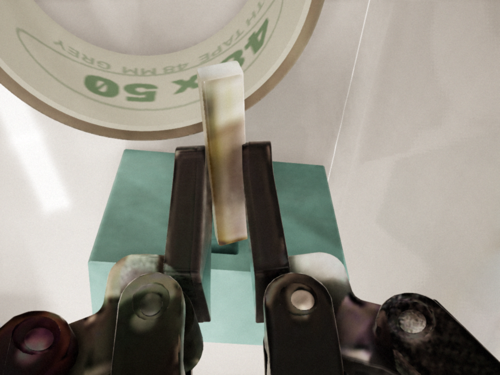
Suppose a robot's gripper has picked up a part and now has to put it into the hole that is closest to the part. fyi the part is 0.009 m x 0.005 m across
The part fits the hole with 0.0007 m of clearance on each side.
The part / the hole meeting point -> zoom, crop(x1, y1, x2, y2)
crop(140, 130, 330, 320)
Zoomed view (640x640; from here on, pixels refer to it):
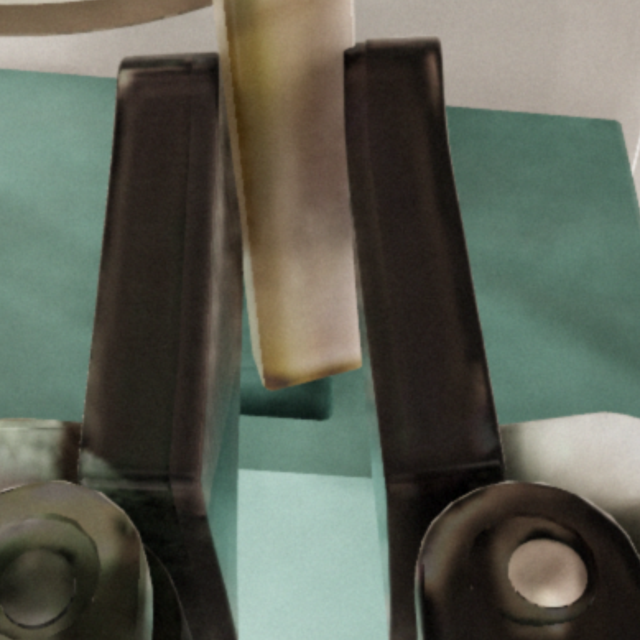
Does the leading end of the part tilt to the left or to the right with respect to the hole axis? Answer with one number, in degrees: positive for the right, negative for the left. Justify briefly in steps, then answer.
Leading end at (309, 359)
30 mm back along its center line: (292, 122)
If it were straight, that would be at (344, 61)
The difference has a component of 45.2 px to the left
At about 13.53 px/mm, that's 45.2 / 13.53 = 3.3 mm
Its back end leans asin(3.3 / 30) = 6° that way, so its leading end points to the right
Answer: 6
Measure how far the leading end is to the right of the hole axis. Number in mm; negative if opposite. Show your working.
Leading end at (309, 359), hole at (274, 392)
Gap along the axis ≈ 6.7 mm
Pushed straight in, it lands at (302, 416)
Its miss has a component of 29.9 px to the right
Scale that way ≈ 11.4 px/mm
Offset = 29.9 / 11.4 = 2.6 mm
Answer: 2.6
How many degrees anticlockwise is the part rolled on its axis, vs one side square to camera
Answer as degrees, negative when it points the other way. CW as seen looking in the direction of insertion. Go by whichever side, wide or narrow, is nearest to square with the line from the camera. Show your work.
Across its leading end, its midline runs from (257, 372) to (359, 346)
Square to the camera, that would run from (256, 363) to (362, 355)
So it's rolled about 12° anticlockwise
Answer: 12
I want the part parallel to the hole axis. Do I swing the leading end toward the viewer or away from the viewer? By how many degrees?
14 deg toward
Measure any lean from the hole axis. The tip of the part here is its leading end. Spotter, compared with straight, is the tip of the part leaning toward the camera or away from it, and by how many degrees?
Away from the camera, 14°
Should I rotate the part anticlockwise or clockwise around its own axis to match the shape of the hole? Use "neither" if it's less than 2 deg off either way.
clockwise
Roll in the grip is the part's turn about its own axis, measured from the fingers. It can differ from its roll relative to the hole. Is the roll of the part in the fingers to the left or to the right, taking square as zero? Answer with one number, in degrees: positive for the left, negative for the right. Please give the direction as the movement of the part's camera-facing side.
-15
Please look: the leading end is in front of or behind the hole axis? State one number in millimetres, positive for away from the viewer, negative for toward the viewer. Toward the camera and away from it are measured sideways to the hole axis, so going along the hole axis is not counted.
-2.6
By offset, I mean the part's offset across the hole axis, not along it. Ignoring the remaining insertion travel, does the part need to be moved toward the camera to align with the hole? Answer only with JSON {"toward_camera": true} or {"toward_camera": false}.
{"toward_camera": false}
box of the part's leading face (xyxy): [250, 323, 368, 395]
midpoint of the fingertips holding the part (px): (285, 124)
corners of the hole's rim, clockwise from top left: (218, 364), (333, 373), (333, 421), (214, 413)
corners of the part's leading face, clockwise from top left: (250, 349), (351, 323), (368, 368), (265, 395)
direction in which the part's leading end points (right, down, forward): [0.02, 0.64, 0.77]
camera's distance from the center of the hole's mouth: 16.3 cm
